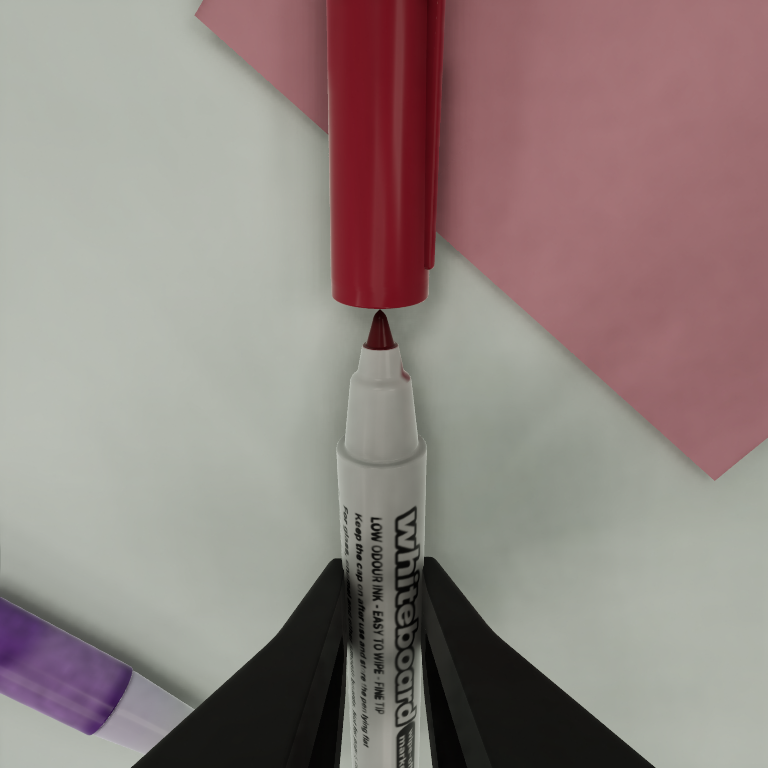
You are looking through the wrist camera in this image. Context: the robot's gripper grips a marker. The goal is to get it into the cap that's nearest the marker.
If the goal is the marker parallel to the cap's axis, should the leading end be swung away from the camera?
No
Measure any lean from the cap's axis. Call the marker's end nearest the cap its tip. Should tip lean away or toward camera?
toward
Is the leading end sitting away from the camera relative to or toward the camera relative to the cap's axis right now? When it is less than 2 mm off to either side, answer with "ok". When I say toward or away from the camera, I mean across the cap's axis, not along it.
ok
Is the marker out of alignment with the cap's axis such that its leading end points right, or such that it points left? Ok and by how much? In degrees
Left, 1°
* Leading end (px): [379, 308]
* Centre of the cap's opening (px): [380, 295]
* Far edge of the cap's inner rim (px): [380, 285]
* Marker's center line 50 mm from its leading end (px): [382, 555]
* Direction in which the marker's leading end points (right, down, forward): [-0.01, -0.93, -0.38]
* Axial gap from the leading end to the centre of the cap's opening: 2 mm
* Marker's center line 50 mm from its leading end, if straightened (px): [379, 547]
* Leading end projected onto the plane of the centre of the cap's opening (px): [379, 295]
